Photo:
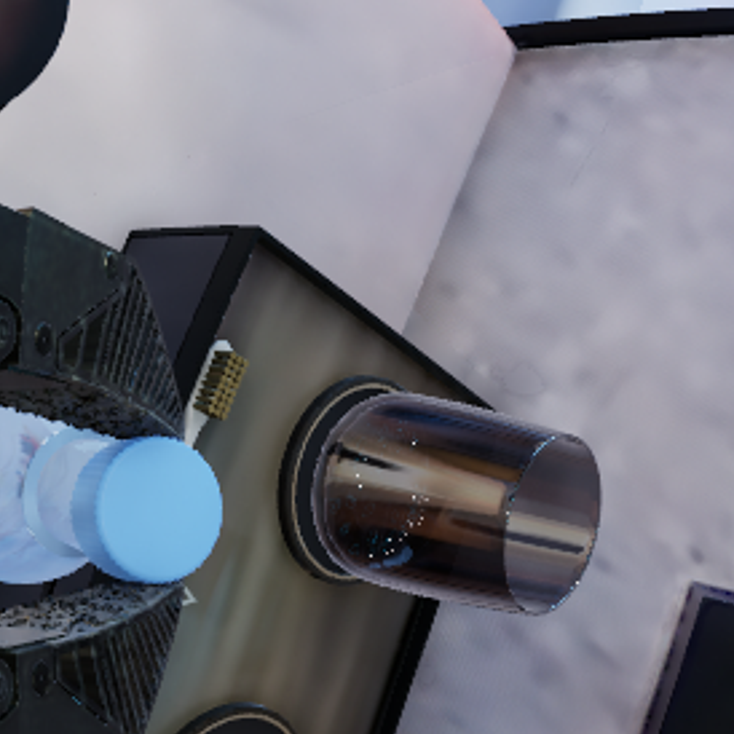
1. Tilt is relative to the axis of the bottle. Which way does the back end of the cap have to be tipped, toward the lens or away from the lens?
Away from the lens
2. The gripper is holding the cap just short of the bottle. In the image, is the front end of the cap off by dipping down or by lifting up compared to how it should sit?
down
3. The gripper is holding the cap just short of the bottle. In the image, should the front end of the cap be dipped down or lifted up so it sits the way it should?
up
